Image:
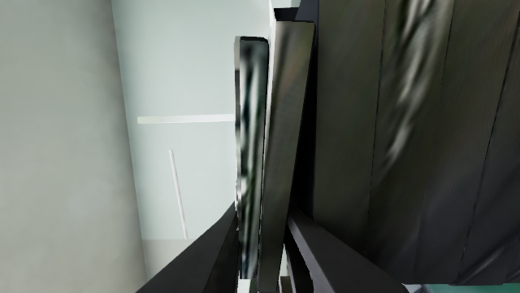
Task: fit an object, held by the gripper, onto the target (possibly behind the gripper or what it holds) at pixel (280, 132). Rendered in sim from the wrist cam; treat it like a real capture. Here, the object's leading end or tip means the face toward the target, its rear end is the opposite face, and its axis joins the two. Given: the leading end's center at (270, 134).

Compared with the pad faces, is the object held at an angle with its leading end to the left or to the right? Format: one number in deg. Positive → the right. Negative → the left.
86
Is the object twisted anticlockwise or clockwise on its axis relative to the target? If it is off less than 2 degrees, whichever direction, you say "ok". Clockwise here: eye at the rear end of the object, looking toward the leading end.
clockwise
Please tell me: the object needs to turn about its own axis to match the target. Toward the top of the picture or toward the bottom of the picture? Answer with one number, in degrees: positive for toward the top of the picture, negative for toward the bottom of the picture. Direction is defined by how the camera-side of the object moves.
15
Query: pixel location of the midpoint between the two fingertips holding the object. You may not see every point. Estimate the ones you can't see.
(261, 201)
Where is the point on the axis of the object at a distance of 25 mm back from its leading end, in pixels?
(250, 133)
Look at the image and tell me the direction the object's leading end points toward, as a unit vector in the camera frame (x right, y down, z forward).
[1.00, 0.03, 0.03]
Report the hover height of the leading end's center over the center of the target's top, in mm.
13 mm
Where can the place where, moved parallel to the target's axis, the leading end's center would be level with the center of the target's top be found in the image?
(280, 133)
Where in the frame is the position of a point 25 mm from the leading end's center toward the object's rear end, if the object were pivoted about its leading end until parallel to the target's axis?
(250, 134)
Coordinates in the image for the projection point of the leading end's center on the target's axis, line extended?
(269, 132)
